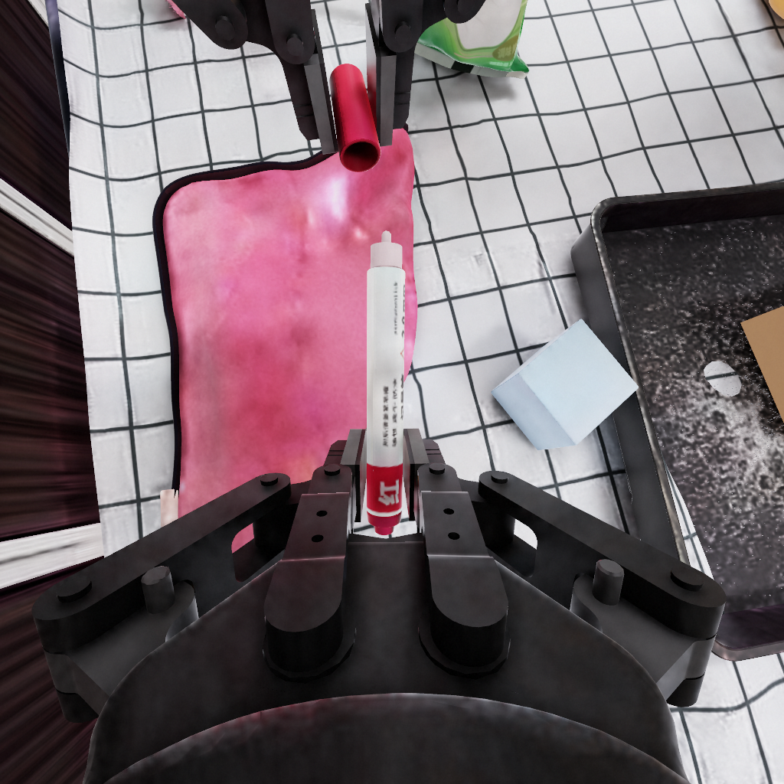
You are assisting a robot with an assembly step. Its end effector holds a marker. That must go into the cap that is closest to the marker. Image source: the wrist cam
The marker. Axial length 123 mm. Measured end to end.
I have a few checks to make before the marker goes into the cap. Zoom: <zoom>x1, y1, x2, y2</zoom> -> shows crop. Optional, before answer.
<zoom>250, 120, 580, 450</zoom>
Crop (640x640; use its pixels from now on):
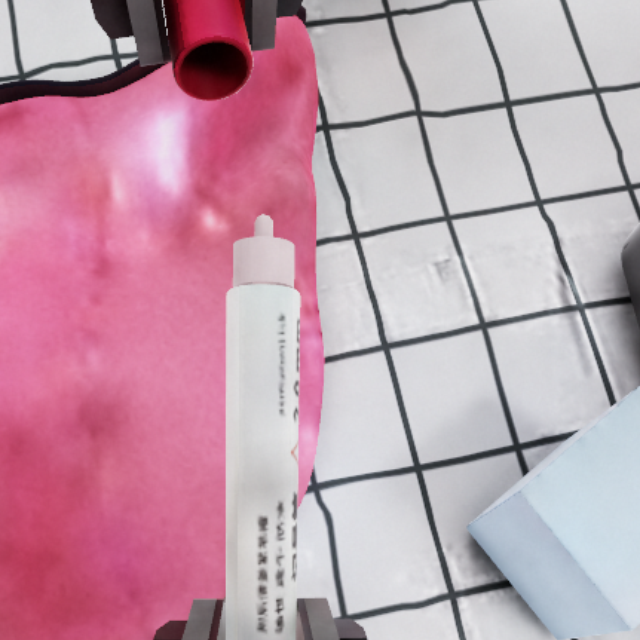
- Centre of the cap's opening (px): x=213, y=71
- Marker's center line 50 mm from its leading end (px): x=262, y=463
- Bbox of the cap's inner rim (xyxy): [179, 41, 247, 98]
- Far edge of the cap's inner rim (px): x=219, y=97
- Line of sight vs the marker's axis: 72 degrees
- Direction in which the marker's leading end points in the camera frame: [0.01, -1.00, -0.10]
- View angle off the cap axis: 47 degrees
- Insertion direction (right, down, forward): [-0.18, -0.97, 0.17]
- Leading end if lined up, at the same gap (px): x=238, y=203
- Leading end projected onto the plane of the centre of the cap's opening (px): x=239, y=86
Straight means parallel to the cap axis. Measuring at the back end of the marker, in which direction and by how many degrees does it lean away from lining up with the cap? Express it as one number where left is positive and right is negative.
+12°
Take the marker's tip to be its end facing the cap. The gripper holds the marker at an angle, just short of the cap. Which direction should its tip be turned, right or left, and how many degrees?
Left, 12 degrees
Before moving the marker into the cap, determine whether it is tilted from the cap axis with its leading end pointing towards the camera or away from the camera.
Towards
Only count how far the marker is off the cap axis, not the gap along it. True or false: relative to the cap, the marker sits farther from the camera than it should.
True
